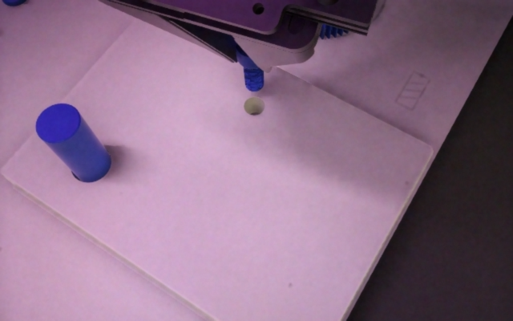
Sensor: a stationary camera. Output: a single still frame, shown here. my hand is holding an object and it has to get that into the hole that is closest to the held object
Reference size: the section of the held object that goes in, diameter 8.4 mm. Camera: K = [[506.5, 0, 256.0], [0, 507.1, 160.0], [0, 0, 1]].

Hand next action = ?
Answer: Shift the object 0.7 mm left and 9.0 mm closer to the camera. Then push it straight in.

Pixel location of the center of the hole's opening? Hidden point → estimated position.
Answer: (254, 105)

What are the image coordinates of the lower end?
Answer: (254, 83)

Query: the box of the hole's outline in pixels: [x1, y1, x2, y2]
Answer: [244, 96, 264, 114]

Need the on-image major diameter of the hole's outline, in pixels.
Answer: 21

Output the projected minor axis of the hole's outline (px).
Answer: 18

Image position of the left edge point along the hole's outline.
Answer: (244, 106)

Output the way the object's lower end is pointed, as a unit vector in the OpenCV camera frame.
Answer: [0.03, 0.40, 0.91]

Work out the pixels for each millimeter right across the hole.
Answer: 2.3

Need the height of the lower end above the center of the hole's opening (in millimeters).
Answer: 3.7

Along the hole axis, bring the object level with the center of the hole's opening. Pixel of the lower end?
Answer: (254, 88)

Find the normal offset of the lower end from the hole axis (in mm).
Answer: 9.0
